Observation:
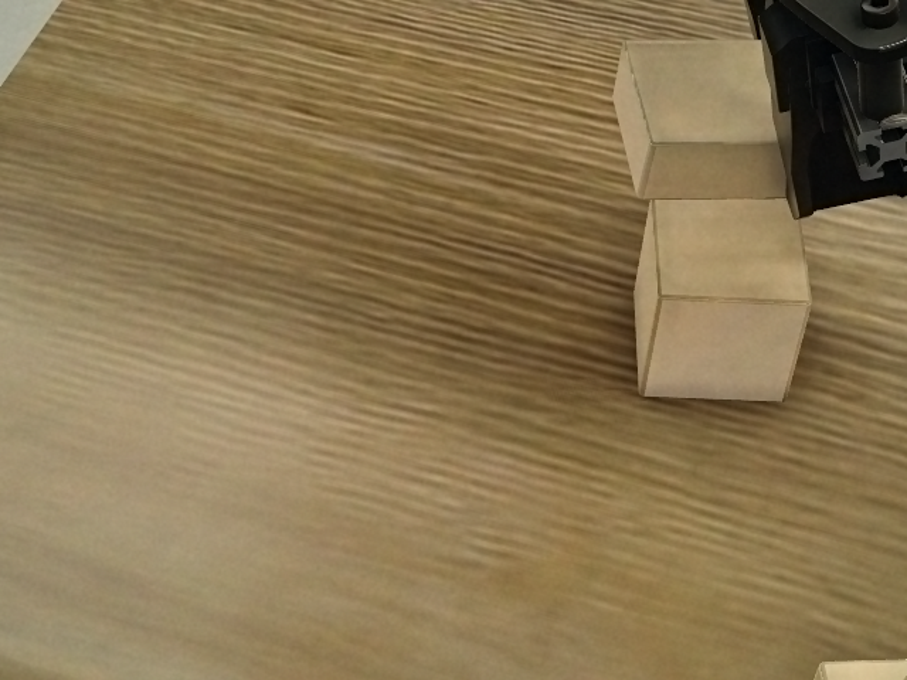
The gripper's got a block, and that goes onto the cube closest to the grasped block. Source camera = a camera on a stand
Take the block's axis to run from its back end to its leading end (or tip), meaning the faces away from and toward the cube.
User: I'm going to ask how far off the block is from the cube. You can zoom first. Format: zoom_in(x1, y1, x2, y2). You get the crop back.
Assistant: zoom_in(407, 30, 907, 530)
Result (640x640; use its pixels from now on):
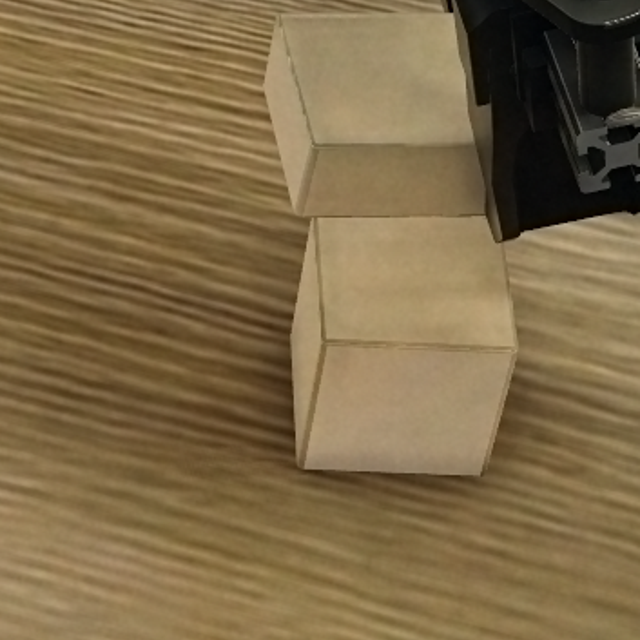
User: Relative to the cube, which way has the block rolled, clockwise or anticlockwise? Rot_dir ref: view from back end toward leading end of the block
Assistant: anticlockwise
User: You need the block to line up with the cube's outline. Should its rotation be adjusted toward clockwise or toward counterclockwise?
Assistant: It should be adjusted toward clockwise.
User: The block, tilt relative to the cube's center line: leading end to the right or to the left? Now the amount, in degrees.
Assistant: 3 degrees left
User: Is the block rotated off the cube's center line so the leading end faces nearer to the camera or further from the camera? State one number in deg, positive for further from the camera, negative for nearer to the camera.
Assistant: -1
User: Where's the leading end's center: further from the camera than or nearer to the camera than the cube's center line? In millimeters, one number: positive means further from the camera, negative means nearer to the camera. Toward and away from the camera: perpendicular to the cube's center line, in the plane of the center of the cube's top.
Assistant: 2.3
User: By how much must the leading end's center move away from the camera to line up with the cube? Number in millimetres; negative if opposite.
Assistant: -2.3
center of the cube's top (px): [413, 277]
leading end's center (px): [479, 148]
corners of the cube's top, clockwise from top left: [309, 206], [502, 214], [522, 351], [319, 342]
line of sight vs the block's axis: 49 degrees
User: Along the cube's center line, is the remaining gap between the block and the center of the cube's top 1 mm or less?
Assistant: no
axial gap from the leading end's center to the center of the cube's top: 26.5 mm
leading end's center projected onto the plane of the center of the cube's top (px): [449, 274]
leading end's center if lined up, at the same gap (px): [441, 151]
